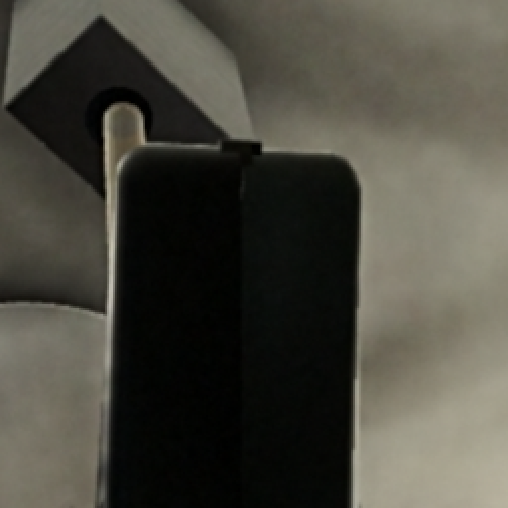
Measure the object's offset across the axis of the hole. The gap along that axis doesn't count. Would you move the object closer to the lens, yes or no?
No

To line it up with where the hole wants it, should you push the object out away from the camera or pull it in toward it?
Push out
